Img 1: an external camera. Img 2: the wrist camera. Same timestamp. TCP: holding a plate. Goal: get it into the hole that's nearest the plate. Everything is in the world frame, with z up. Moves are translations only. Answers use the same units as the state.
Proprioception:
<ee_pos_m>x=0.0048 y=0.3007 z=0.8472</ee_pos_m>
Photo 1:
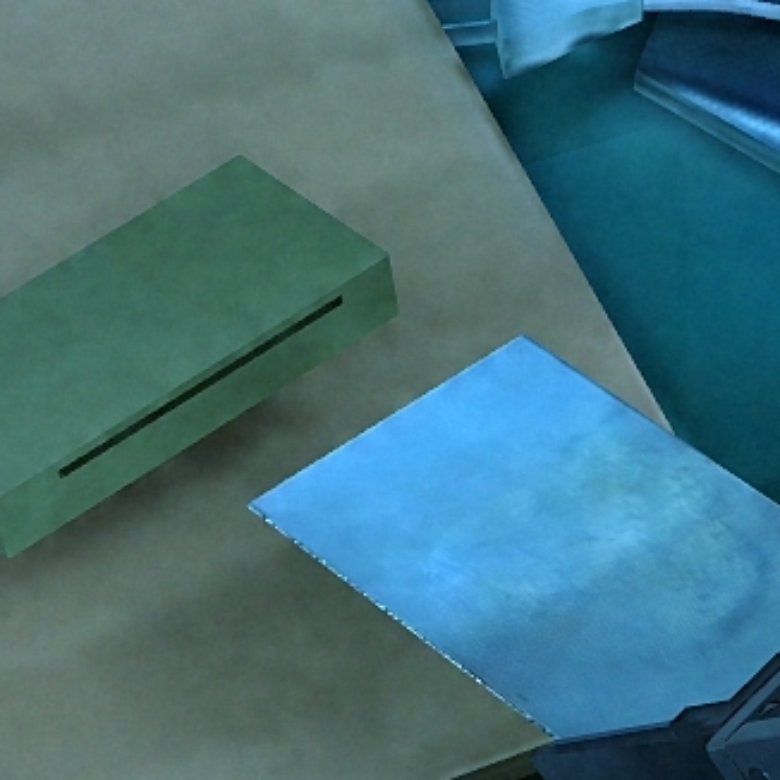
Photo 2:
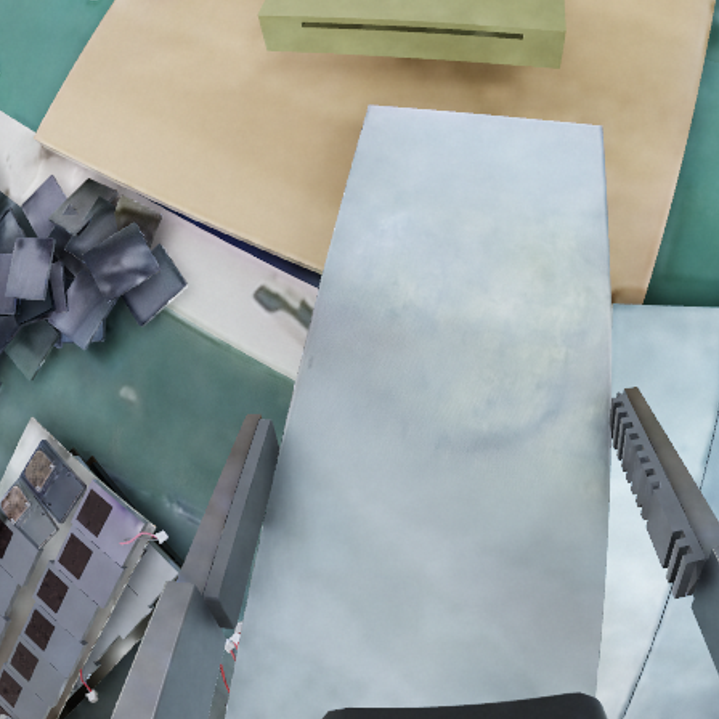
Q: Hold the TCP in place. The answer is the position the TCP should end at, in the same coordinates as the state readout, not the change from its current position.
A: x=0.0048 y=0.3007 z=0.8472
